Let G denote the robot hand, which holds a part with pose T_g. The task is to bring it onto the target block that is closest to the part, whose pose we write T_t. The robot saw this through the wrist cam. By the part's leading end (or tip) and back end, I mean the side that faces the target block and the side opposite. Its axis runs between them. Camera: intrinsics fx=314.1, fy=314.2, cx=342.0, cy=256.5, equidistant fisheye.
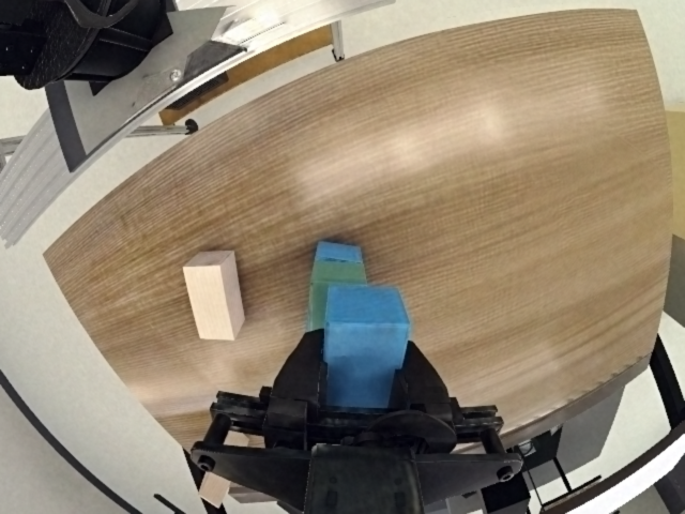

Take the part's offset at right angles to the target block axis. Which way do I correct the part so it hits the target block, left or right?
left
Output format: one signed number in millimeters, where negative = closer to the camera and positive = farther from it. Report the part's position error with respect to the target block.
-13.8
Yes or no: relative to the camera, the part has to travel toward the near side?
No
